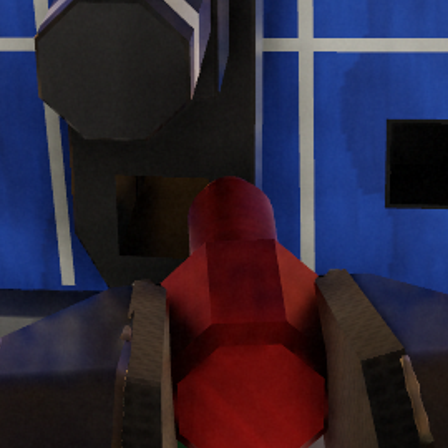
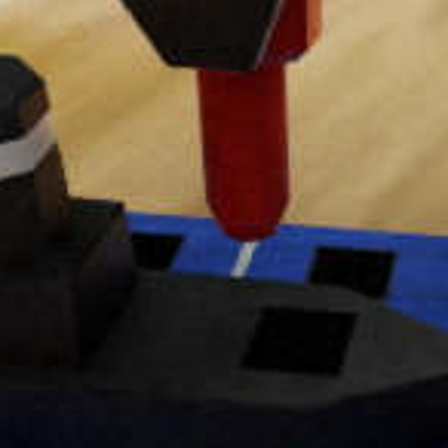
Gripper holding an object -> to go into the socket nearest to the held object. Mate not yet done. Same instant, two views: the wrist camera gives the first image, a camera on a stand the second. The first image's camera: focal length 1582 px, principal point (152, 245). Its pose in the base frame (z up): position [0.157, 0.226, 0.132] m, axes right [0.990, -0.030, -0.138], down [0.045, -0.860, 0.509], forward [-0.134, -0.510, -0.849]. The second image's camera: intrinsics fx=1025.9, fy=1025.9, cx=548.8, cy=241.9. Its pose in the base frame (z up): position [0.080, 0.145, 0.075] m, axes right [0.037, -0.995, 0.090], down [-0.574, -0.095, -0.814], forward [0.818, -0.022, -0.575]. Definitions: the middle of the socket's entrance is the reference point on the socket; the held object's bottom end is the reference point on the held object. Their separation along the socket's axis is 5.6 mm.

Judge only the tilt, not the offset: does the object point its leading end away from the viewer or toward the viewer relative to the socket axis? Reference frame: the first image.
Away
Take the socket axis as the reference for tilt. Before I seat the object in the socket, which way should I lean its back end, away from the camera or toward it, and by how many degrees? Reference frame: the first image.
Away from the camera, by 2.6 degrees.
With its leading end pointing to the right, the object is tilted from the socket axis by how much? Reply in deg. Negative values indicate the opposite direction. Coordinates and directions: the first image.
-8.2
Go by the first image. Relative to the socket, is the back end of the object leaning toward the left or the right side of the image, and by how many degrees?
Toward the right side, 8.2 degrees
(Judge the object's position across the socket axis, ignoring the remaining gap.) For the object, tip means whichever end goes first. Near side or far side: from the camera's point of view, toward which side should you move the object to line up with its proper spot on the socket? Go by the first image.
Far side
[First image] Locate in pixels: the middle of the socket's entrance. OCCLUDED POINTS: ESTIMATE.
(163, 217)
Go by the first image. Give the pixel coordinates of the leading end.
(228, 198)
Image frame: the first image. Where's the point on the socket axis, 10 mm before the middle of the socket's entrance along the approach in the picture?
(145, 282)
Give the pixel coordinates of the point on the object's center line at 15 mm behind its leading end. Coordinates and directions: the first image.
(239, 302)
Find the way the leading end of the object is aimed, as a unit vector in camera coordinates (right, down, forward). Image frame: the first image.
[-0.01, -0.50, 0.87]
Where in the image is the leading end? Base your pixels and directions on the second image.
(250, 232)
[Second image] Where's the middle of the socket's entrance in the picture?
(300, 340)
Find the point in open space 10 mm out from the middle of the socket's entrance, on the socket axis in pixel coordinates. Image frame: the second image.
(293, 236)
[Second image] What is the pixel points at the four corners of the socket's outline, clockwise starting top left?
(264, 305), (358, 313), (339, 378), (237, 368)
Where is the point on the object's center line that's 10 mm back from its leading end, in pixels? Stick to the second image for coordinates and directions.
(243, 114)
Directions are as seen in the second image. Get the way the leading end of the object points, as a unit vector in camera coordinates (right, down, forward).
[-0.08, 0.89, 0.45]
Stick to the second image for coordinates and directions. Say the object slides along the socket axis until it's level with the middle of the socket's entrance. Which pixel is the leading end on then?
(255, 287)
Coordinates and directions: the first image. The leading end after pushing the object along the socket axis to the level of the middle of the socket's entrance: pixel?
(235, 164)
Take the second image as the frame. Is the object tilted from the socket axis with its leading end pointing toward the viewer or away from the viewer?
Toward
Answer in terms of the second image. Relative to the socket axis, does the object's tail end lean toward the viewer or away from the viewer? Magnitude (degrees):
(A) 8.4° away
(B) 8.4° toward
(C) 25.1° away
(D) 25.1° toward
A
